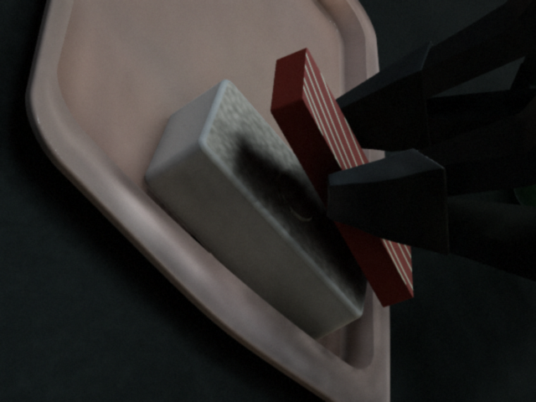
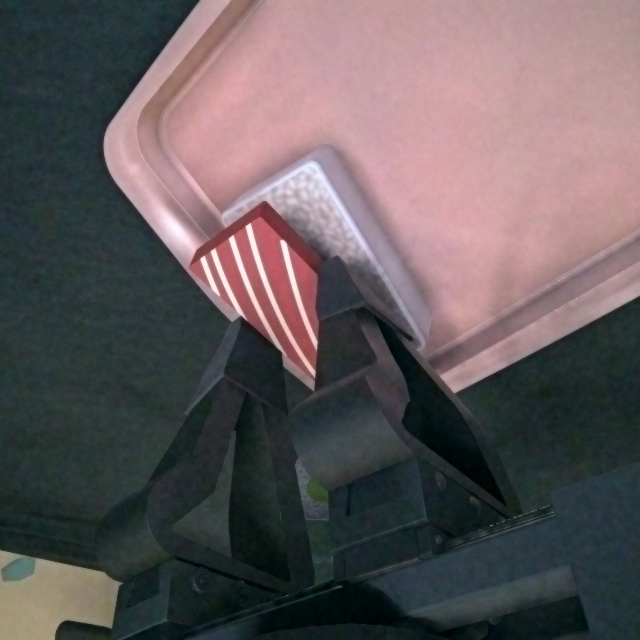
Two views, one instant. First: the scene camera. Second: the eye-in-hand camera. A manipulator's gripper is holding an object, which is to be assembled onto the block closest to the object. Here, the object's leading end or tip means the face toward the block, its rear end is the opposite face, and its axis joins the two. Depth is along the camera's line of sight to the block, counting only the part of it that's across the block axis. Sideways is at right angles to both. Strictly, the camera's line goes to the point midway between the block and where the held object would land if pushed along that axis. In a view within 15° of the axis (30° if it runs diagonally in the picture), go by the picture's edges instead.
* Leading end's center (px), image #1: [330, 185]
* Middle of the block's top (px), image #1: [296, 195]
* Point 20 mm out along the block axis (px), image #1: [353, 161]
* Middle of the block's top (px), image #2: [323, 284]
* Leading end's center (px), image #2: [312, 307]
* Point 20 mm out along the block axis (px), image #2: [307, 313]
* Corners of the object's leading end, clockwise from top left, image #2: [195, 250], [263, 197], [417, 358], [351, 393]
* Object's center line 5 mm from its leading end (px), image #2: [311, 317]
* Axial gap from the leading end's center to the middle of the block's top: 11 mm
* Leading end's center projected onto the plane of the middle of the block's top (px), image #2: [321, 291]
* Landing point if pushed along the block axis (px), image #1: [299, 203]

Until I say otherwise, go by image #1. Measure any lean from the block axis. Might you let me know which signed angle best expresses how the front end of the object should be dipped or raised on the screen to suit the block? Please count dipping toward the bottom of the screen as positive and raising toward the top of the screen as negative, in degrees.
+10°

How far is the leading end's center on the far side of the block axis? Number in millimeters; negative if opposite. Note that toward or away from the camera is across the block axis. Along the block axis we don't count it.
-1

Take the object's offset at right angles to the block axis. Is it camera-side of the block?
Yes.

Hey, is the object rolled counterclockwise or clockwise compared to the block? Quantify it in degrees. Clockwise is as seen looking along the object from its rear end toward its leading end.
Counterclockwise, 6 deg

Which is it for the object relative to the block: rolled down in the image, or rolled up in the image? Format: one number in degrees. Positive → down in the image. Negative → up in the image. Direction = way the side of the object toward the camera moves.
6

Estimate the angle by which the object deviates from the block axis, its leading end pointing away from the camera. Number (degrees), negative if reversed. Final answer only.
-9

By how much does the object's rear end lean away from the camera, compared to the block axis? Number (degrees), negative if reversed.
9

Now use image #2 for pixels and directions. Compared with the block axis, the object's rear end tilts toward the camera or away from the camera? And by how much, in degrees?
Away, 4 deg

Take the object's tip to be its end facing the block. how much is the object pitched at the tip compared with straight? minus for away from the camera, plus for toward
+4°
